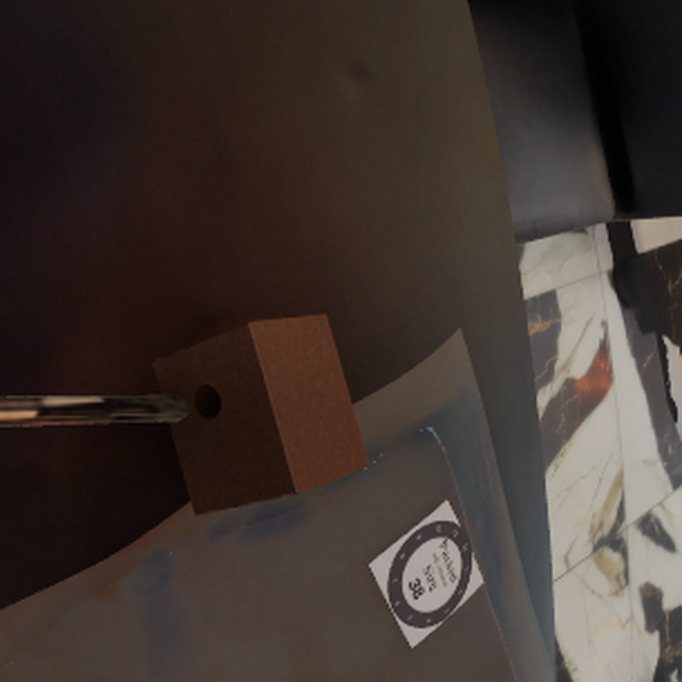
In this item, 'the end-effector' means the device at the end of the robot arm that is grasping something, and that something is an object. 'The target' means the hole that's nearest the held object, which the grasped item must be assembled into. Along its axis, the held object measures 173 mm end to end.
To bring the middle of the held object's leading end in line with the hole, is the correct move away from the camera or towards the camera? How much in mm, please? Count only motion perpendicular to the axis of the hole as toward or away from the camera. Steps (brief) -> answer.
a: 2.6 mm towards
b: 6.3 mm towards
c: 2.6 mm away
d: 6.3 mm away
Leading end at [183, 407], hole at [207, 401]
Gap along the axis ≈ 8.4 mm
Pushed straight in, it lands at [201, 403]
Its miss has a component of 6.2 px away from the camera
Scale that way ≈ 2.38 px/mm
Offset = 6.2 / 2.38 = 2.6 mm
So: a
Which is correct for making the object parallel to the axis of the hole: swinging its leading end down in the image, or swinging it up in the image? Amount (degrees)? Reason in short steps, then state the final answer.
Leading end at [183, 407]
50 mm back along its center line: [39, 411]
If it were straight, that would be at [56, 436]
The difference has a component of 28.4 px up in the image
At about 3.73 px/mm, that's 28.4 / 3.73 = 7.6 mm
Its back end leans asin(7.6 / 50) = 9° that way, so its leading end points down in the image
So: 9 deg up
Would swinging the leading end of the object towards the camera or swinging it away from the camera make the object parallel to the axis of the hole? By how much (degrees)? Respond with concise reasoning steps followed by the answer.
If it were straight, the object would be seen about 44° from end-on
It's seen about 51° from end-on
Its back end leans 51 - 44 = 7° away from the camera, so its leading end points towards the camera
So: 7 deg away
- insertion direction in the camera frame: [0.65, -0.18, 0.74]
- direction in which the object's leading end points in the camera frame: [0.76, -0.05, 0.65]
